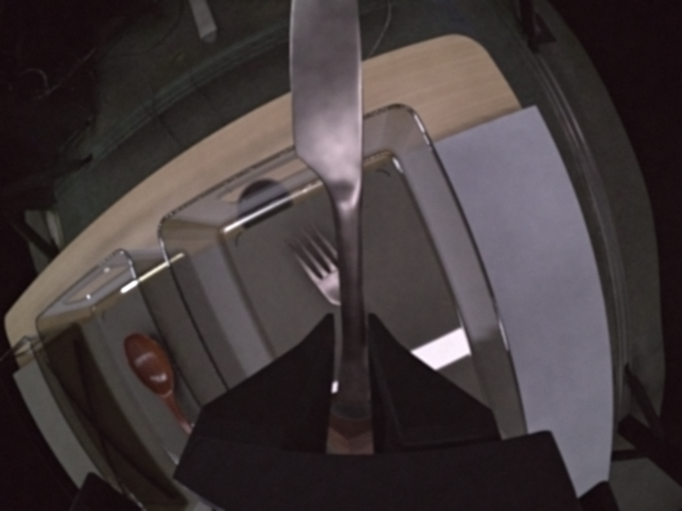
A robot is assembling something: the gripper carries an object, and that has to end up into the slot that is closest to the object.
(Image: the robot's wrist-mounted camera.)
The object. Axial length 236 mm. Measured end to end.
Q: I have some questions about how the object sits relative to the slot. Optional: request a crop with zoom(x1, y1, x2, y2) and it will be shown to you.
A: zoom(310, 320, 440, 450)
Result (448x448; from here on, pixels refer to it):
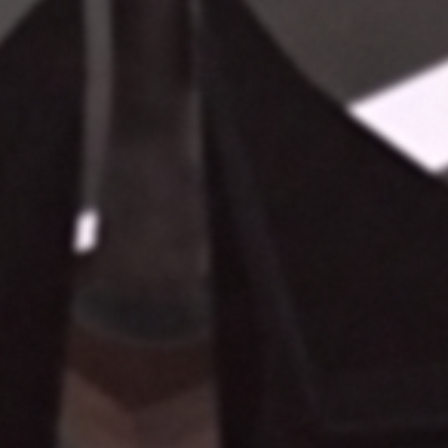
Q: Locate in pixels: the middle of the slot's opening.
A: [146, 312]
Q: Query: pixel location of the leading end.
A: [147, 296]
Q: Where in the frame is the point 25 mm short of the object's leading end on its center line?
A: [144, 210]
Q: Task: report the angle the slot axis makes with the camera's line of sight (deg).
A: 25
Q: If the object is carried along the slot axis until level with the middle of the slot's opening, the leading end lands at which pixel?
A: [147, 296]
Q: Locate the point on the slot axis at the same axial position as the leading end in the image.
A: [146, 311]
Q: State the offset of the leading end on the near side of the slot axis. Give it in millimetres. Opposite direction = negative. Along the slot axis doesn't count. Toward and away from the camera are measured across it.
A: -2.9
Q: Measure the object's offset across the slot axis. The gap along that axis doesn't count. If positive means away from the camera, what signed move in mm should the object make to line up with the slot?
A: -2.9 mm
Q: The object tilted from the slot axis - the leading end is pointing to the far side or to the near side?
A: near side
